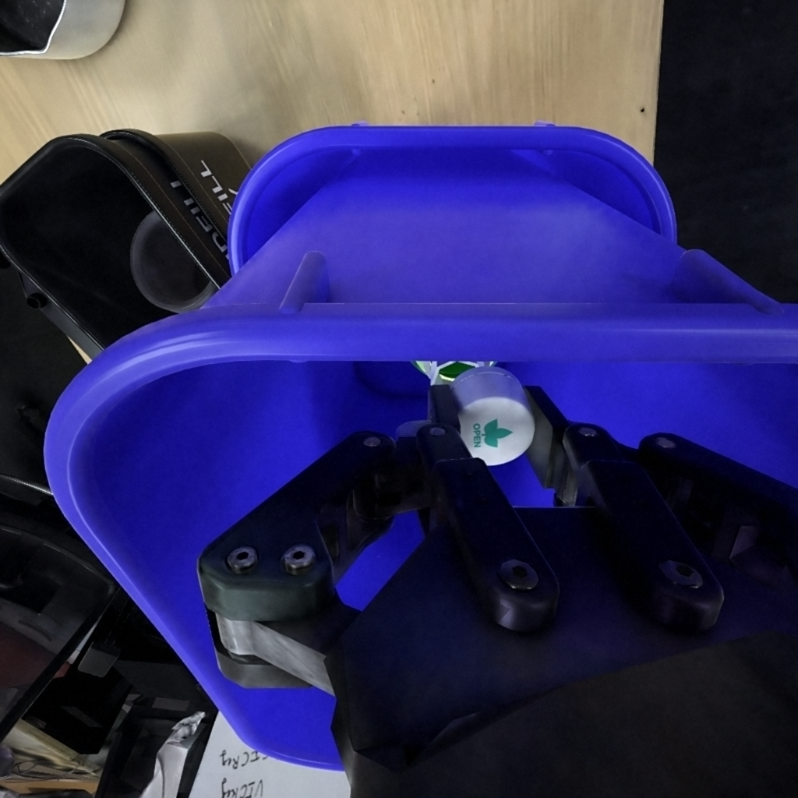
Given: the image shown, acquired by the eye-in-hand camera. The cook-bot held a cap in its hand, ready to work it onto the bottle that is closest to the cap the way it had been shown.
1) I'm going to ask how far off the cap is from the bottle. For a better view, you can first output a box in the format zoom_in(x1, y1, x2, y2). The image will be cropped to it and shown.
zoom_in(350, 300, 550, 500)
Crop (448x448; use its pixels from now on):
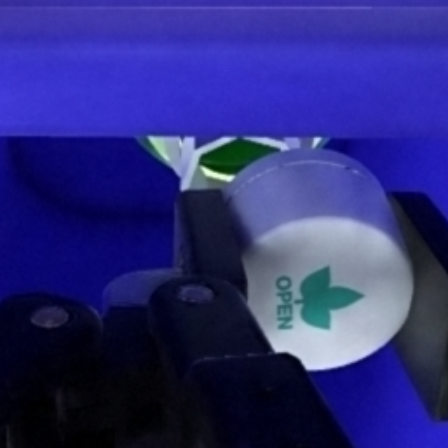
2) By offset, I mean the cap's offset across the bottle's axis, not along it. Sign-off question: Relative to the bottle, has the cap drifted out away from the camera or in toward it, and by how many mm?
In toward the camera, 9.5 mm
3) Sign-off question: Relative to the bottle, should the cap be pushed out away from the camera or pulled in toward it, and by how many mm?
Out away from the camera, 9.5 mm
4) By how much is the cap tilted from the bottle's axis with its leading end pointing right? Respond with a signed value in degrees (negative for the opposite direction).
-3
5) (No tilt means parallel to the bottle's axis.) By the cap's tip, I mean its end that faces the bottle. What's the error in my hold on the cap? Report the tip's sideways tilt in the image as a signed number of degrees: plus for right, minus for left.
-3°
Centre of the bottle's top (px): [242, 184]
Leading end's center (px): [298, 223]
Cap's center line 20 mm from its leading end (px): [317, 297]
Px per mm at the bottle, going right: 5.1
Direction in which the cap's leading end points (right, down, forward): [0.02, -0.56, 0.83]
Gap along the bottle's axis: 28.8 mm
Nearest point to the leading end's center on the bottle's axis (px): [248, 273]
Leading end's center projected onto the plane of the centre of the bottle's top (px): [286, 138]
